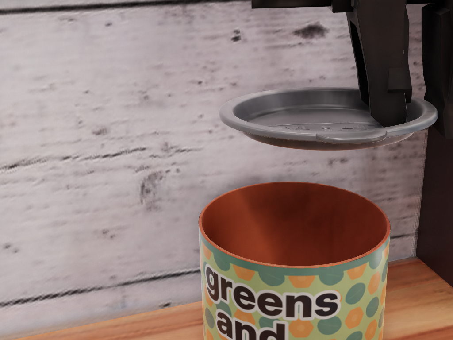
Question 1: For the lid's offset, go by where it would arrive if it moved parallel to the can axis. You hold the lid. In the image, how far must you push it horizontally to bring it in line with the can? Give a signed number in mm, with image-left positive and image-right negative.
+9 mm
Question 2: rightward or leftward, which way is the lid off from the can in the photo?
rightward
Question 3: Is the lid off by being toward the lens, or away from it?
Toward the lens, 3 mm.
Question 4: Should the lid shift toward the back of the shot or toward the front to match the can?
Toward the back
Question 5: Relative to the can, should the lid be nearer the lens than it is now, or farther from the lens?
Farther
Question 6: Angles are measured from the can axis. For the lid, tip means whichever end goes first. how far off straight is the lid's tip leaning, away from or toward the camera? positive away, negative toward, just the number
-5°
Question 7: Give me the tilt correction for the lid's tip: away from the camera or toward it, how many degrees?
Away from the camera, 5°
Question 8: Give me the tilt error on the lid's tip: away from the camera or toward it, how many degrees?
Toward the camera, 5°
